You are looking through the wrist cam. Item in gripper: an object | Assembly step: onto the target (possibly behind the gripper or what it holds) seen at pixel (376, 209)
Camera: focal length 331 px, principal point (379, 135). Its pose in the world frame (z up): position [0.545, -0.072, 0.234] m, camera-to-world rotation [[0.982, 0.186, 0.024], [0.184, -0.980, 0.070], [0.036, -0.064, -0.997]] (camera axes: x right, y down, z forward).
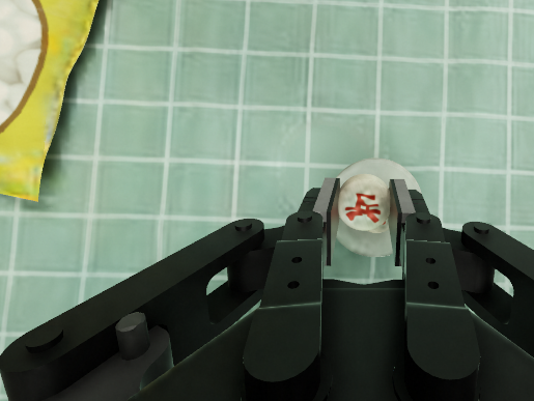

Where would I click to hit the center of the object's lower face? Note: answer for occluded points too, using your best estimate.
(364, 197)

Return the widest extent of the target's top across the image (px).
47

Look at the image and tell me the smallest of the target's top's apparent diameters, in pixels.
46

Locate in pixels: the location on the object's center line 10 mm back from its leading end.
(364, 206)

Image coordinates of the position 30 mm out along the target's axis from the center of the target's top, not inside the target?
(378, 220)

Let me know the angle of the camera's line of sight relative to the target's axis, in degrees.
9

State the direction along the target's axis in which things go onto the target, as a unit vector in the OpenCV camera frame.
[-0.04, 0.06, 1.00]

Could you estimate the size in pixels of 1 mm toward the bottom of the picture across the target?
1.9

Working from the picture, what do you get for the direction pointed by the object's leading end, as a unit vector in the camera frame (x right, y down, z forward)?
[-0.04, -0.20, 0.98]

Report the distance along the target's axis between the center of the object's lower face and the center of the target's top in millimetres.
Unclear when looking along the axis: probably 9 to 28 mm. A side view would help.

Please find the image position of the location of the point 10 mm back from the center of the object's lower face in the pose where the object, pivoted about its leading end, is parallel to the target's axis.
(364, 200)

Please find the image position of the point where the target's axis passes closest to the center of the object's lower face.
(377, 215)

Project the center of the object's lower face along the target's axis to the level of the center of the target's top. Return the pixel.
(364, 193)

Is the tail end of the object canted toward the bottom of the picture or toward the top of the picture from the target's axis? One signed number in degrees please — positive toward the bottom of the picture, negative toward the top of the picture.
15

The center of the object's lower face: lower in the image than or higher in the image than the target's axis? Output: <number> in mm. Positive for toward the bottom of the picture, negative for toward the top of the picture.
-9

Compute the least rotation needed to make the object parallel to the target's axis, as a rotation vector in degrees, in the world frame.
[-15, -3, 0]

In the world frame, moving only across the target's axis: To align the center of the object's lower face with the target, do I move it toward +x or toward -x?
+x

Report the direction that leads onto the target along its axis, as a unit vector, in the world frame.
[0.00, 0.00, -1.00]

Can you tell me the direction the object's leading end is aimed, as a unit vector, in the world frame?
[-0.05, 0.26, -0.96]
